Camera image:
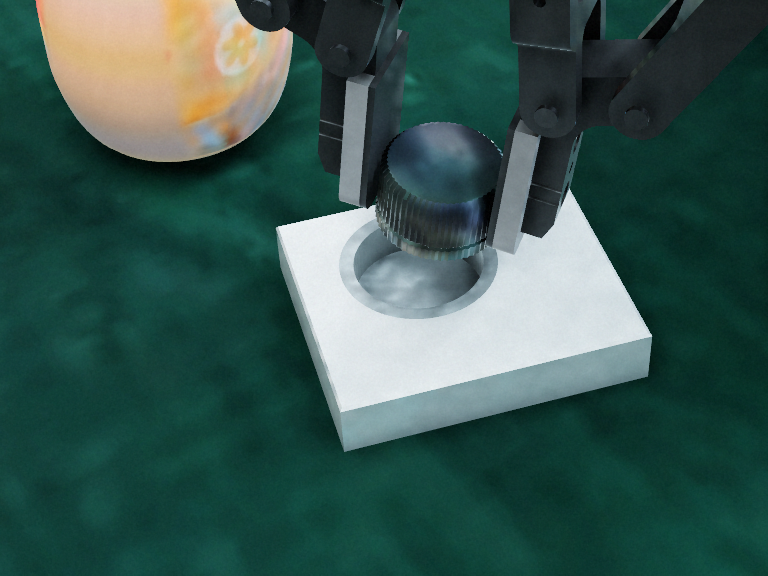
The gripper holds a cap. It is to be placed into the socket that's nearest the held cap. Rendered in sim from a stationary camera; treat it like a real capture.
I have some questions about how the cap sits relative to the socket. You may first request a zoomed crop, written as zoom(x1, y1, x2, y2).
zoom(320, 110, 580, 370)
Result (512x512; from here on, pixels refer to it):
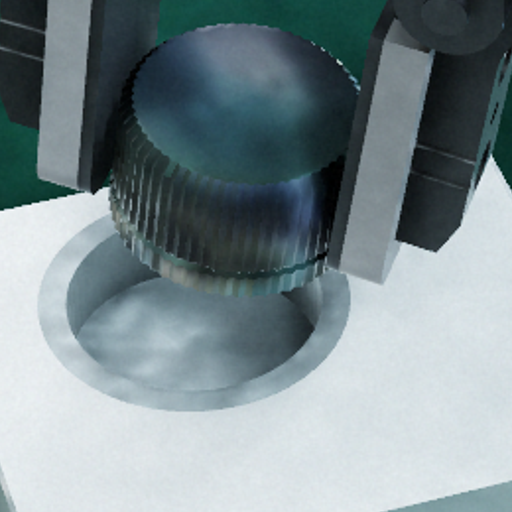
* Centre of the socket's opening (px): (193, 299)
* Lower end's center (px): (233, 204)
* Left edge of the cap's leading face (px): (108, 199)
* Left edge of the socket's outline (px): (65, 303)
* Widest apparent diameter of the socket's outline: 256 px
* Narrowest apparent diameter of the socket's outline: 177 px
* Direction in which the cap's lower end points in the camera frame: [-0.06, 0.66, 0.75]
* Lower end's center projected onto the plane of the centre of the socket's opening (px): (235, 264)
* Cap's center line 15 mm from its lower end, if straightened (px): (231, 108)
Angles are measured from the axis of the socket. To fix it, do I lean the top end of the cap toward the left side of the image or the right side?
Left side
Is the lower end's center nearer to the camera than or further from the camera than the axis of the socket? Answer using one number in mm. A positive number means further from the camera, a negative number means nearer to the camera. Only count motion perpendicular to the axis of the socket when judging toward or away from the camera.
5.8
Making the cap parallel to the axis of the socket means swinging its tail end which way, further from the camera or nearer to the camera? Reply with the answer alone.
Further
